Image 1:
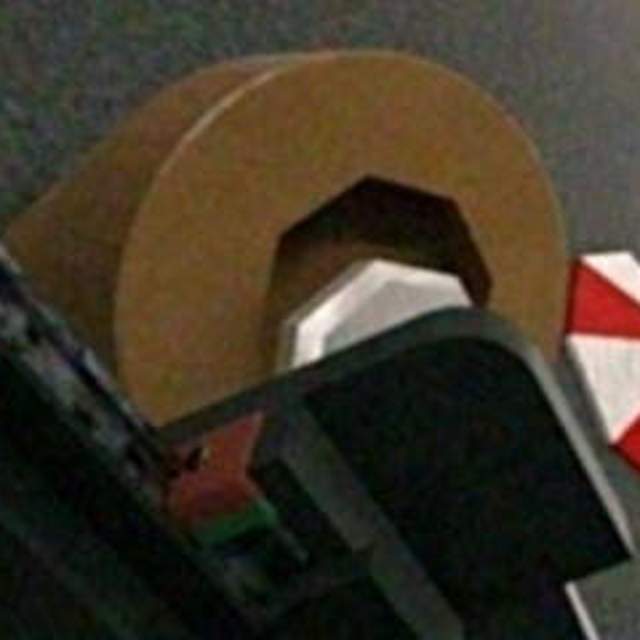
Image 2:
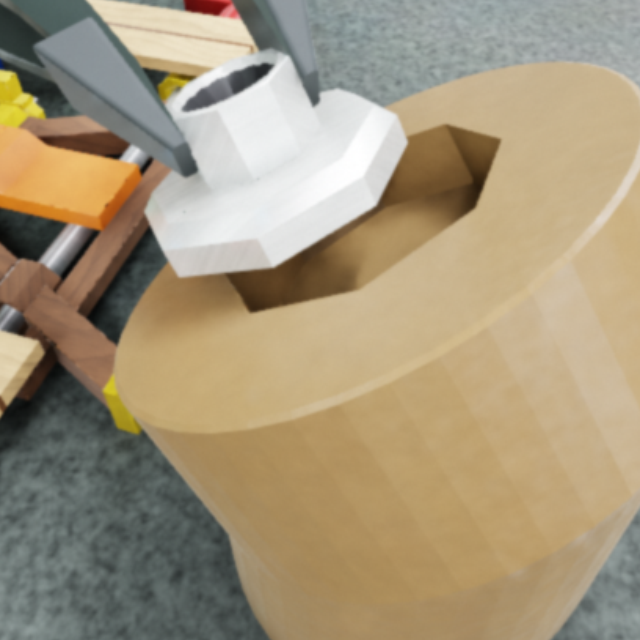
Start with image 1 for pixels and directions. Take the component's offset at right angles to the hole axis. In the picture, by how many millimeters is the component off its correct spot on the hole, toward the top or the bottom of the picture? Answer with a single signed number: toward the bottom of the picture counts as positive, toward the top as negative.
+13.9 mm
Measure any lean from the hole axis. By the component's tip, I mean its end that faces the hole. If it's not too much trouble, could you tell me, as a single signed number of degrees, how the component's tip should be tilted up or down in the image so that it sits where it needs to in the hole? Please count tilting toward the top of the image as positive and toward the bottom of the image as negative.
+8°
